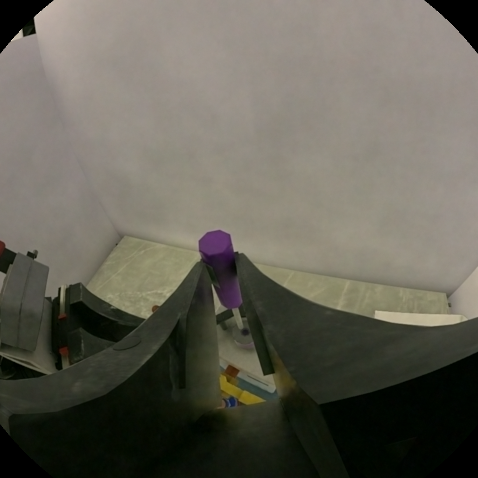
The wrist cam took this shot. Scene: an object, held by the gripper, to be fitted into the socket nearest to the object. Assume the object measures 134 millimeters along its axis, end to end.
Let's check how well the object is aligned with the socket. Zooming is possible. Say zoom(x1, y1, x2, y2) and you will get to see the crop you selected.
zoom(190, 280, 290, 380)
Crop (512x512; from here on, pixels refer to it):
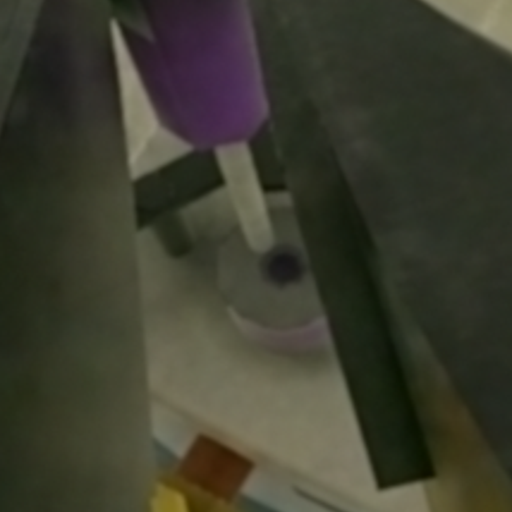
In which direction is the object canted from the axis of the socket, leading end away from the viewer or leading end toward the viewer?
Away
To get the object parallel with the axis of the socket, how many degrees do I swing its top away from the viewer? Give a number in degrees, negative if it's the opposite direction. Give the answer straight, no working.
3
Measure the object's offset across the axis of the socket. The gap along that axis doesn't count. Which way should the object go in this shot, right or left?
It should go right.
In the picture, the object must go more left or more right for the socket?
More right
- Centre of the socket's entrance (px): (283, 266)
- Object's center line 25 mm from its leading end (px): (249, 204)
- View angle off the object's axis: 19°
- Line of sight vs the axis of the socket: 20°
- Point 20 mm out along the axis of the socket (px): (272, 232)
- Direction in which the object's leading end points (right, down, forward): [0.11, 0.67, 0.73]
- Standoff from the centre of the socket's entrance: 8 mm
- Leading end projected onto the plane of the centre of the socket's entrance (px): (268, 260)
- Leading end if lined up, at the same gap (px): (278, 252)
